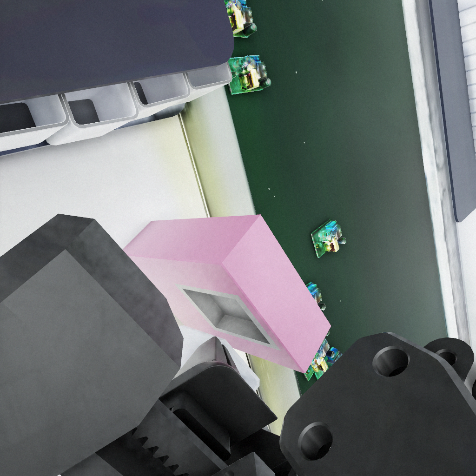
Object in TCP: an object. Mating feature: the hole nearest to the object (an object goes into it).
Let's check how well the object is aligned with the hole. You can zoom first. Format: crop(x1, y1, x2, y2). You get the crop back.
crop(170, 220, 350, 400)
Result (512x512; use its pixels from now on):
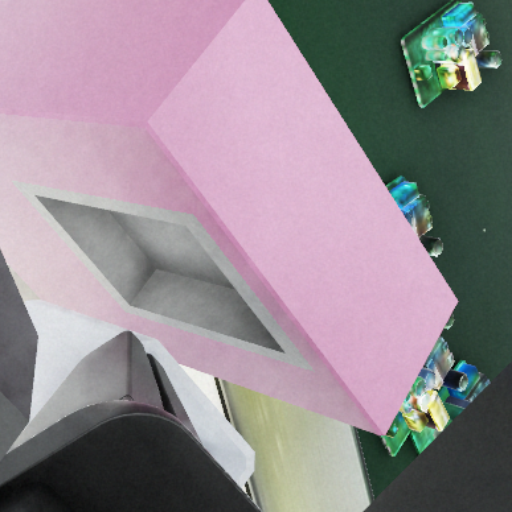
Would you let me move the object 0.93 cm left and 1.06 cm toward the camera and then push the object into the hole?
No. Tilt the object's back end 4° right, pivoting on its leading end. Roll it 7° clockwise, as seen from its back end. Then make that move, and guide it straight in.
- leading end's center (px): (140, 370)
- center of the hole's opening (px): (154, 270)
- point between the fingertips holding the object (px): (113, 359)
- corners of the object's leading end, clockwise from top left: (36, 294), (152, 333), (259, 456), (131, 399)
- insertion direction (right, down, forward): [0.55, -0.68, 0.48]
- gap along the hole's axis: 1.48 cm
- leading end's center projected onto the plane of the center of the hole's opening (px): (181, 311)
